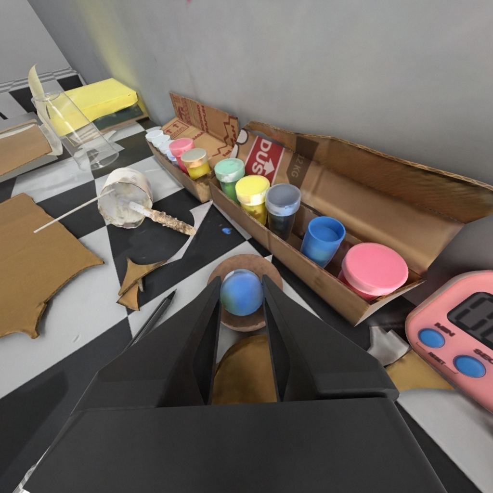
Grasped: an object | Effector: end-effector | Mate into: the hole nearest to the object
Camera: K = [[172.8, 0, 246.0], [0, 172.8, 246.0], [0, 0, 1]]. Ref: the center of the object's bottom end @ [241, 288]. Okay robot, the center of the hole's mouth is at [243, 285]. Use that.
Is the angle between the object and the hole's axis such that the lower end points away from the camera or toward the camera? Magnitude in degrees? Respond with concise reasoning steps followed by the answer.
Lower end at [241, 288]
10 mm back along its center line: [242, 293]
If it were straight, that would be at [239, 283]
The difference has a component of 9.2 px toward the camera
At about 1.44 px/mm, that's 9.2 / 1.44 = 6.4 mm
Its top leans asin(6.4 / 10) = 40° that way, so its lower end points away from the camera
Answer: away, 40°
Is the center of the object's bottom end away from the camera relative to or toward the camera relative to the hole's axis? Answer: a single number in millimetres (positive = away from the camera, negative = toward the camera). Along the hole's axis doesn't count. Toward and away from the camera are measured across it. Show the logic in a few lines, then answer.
Lower end at [241, 288], hole at [243, 285]
Gap along the axis ≈ 14.0 mm
Pushed straight in, it lands at [243, 295]
Its miss has a component of 9.4 px toward the camera
Scale that way ≈ 1.21 px/mm
Offset = 9.4 / 1.21 = 7.8 mm
Answer: -7.8
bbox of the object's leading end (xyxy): [221, 268, 261, 308]
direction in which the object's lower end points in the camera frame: [-0.06, -0.05, 1.00]
